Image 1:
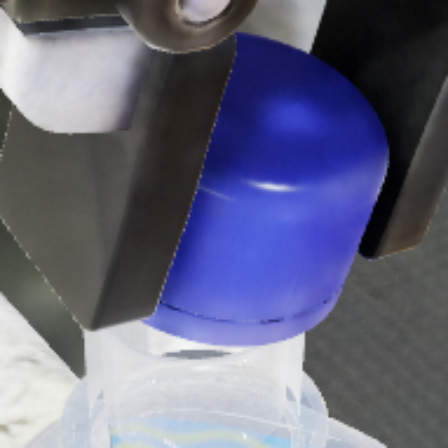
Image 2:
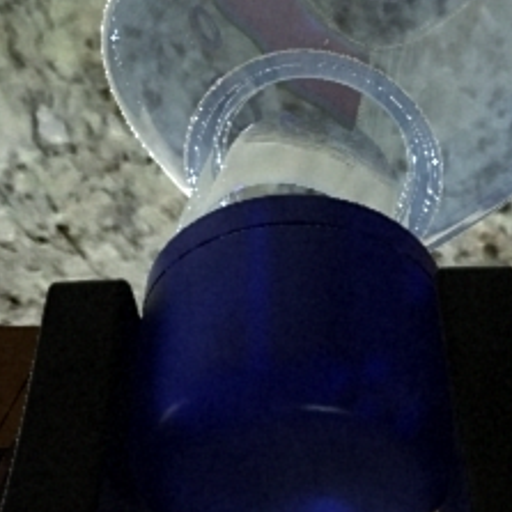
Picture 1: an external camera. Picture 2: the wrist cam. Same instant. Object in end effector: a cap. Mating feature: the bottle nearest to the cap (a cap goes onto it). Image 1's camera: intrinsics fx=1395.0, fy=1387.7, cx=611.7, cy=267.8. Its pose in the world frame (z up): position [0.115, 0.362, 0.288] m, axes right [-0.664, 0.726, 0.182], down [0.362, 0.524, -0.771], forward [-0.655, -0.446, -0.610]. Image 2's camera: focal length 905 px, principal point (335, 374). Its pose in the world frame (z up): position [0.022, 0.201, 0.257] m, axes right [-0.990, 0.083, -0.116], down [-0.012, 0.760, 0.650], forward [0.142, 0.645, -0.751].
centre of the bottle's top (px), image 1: (196, 296)
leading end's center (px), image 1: (212, 250)
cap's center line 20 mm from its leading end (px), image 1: (255, 118)
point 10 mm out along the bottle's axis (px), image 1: (196, 229)
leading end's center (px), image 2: (295, 308)
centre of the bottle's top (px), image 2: (286, 272)
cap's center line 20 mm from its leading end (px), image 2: (297, 472)
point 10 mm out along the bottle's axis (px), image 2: (270, 329)
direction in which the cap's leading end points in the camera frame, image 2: [-0.03, -0.77, 0.63]
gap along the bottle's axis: 6 mm
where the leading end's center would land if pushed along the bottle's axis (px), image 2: (304, 274)
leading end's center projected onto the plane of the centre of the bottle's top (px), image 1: (212, 291)
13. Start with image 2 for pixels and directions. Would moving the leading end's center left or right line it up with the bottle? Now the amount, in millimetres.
left, 2 mm
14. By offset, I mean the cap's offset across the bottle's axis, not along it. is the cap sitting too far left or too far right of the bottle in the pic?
too far right
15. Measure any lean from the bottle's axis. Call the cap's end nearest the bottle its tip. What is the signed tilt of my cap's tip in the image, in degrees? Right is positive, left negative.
-10.6°
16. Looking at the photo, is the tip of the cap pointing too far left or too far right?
It's pointing too far left.
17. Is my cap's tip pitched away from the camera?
No.
